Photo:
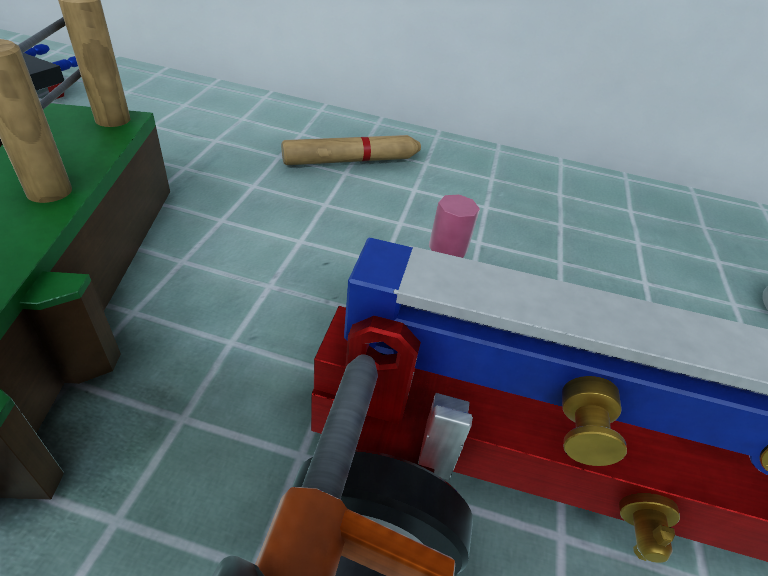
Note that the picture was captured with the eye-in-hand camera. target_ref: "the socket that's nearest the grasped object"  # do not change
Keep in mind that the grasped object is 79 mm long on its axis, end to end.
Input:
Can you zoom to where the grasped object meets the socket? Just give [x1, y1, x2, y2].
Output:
[230, 290, 450, 510]
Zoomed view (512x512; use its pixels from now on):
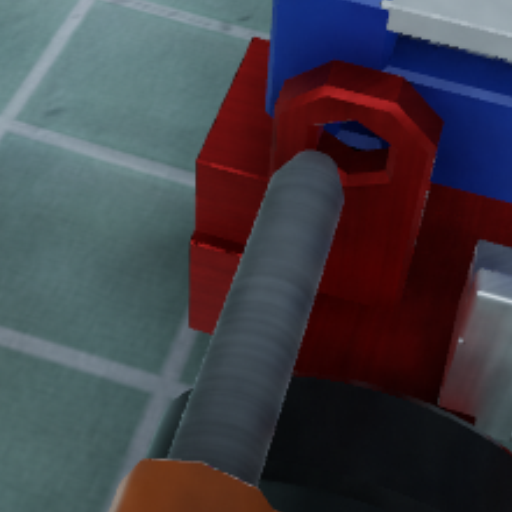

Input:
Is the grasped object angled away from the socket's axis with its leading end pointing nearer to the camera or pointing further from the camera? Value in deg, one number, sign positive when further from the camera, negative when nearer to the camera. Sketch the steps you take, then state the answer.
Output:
Leading end at (316, 163)
30 mm back along its center line: (230, 419)
If it were straight, that would be at (225, 419)
The difference has a component of 1.9 px nearer to the camera
At about 5.3 px/mm, that's 1.9 / 5.3 = 0.4 mm
Its back end leans asin(0.4 / 30) = 1° that way, so its leading end points further from the camera
So: 1

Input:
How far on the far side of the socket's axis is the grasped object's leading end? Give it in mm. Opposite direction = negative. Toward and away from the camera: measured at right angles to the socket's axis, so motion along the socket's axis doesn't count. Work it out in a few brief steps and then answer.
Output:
Leading end at (316, 163), socket at (349, 154)
Gap along the axis ≈ 7.3 mm
Pushed straight in, it lands at (334, 113)
Its miss has a component of 33.1 px nearer to the camera
Scale that way ≈ 5.73 px/mm
Offset = 33.1 / 5.73 = 5.8 mm
So: -5.8
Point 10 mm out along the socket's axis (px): (327, 222)
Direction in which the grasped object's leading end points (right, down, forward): [0.23, -0.64, 0.74]
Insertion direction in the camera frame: [0.24, -0.64, 0.73]
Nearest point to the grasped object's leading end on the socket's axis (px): (333, 203)
